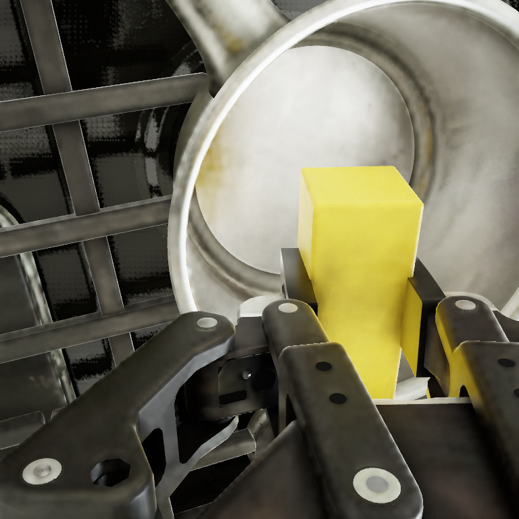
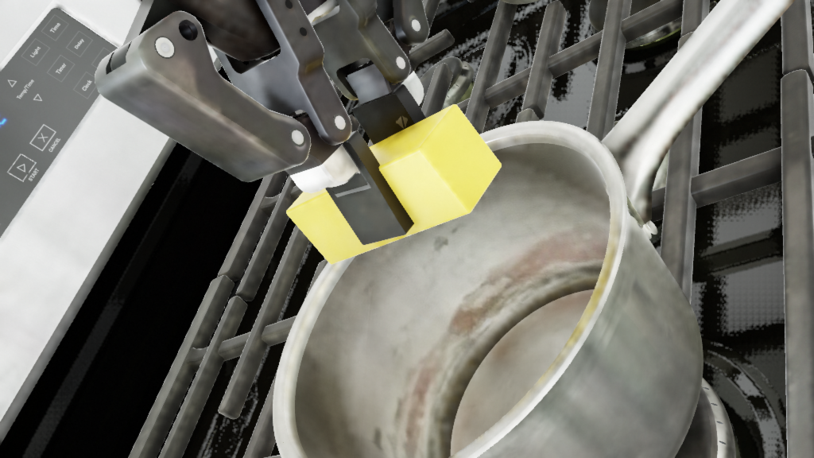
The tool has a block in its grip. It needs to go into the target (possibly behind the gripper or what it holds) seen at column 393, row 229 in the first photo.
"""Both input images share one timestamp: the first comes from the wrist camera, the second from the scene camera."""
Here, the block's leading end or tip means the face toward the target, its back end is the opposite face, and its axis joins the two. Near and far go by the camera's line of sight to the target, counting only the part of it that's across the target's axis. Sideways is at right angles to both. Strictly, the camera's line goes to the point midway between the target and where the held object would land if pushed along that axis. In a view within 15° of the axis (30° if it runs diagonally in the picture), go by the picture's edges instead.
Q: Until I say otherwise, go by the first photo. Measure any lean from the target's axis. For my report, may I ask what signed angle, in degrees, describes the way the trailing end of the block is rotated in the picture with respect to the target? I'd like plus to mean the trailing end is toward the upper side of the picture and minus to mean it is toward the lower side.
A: -11°
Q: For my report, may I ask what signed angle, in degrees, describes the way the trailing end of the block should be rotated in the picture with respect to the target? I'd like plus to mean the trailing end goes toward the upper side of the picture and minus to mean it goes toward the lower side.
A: +11°
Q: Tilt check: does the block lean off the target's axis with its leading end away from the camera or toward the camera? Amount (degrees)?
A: away, 8°
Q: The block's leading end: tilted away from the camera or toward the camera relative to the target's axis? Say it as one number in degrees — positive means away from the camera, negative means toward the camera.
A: 8
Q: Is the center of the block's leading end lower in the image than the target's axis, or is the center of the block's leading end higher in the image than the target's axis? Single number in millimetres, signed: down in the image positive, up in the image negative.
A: 25
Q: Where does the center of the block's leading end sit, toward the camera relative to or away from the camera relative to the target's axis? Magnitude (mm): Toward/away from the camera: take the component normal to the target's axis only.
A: toward, 12 mm
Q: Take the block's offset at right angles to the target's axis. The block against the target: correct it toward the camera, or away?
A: away
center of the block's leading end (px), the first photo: [338, 281]
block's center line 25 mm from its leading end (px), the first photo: [354, 328]
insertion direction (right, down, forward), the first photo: [-0.29, -0.43, 0.86]
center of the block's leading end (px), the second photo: [412, 218]
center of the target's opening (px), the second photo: [432, 293]
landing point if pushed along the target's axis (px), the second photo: [435, 239]
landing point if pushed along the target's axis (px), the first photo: [322, 263]
